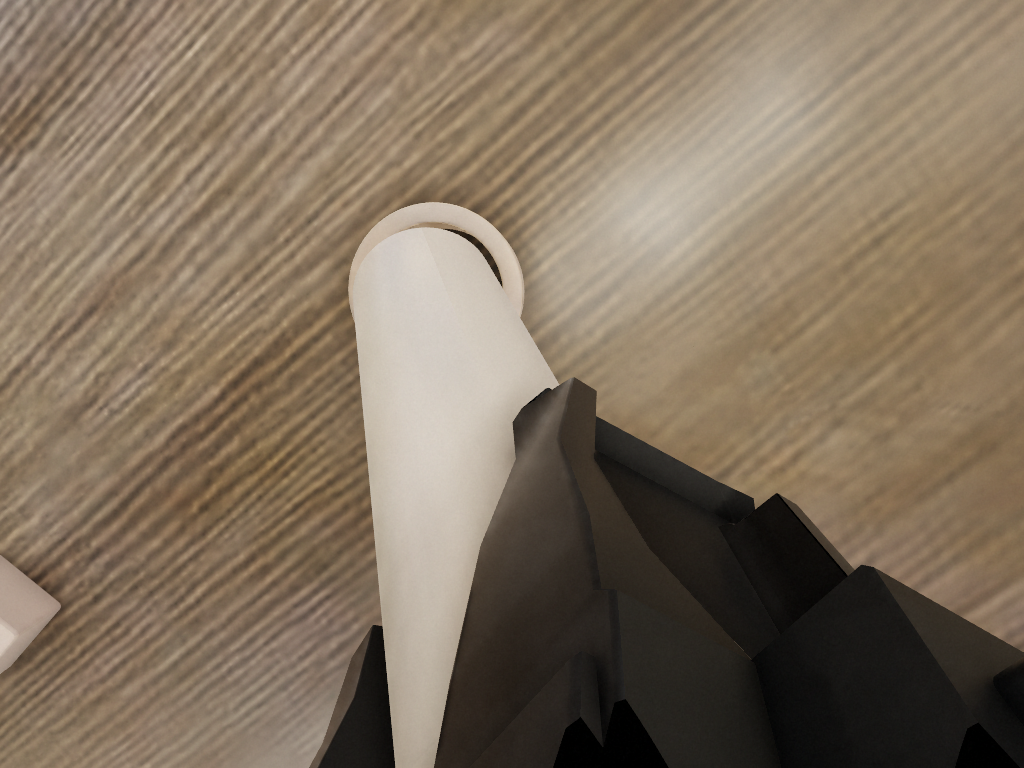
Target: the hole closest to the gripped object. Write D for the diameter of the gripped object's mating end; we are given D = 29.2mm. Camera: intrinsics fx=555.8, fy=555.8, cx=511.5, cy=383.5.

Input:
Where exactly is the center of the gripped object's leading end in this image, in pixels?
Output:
(425, 295)
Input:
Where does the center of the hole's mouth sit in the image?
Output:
(434, 293)
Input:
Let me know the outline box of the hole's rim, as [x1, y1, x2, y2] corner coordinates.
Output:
[366, 222, 503, 361]
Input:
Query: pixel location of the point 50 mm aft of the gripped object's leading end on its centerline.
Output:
(476, 454)
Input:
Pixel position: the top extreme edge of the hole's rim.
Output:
(432, 222)
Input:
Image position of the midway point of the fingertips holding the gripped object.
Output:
(551, 577)
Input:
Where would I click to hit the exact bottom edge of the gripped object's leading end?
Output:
(423, 355)
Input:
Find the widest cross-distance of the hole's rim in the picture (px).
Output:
140 px
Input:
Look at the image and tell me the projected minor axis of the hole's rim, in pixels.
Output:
134 px
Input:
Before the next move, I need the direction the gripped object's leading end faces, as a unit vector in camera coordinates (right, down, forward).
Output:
[-0.26, -0.56, 0.79]
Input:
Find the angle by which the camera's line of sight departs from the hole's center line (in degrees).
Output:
11°
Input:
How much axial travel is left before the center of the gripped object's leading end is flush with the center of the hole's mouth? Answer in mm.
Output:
Can't tell exactly when looking along the axis: probably 9 to 24 mm. A side view would settle it.
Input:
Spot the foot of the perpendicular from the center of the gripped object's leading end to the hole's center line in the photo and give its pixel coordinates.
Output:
(423, 295)
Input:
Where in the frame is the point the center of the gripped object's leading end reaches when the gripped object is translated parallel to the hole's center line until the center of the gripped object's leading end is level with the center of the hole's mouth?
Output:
(436, 294)
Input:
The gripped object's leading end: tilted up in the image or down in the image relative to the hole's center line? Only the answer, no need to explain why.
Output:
Up
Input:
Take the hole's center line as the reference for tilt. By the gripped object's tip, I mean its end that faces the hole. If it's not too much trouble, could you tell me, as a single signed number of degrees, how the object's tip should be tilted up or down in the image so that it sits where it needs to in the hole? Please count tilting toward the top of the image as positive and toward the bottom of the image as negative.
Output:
-24°
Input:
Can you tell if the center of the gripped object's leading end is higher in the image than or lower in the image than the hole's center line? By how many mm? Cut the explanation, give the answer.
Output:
Lower, 0.1 mm
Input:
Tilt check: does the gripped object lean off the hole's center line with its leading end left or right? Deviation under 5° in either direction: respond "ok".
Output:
Left
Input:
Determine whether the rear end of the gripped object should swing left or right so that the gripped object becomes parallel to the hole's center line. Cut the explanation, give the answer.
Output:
Left
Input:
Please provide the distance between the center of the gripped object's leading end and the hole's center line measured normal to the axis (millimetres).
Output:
0.5 mm
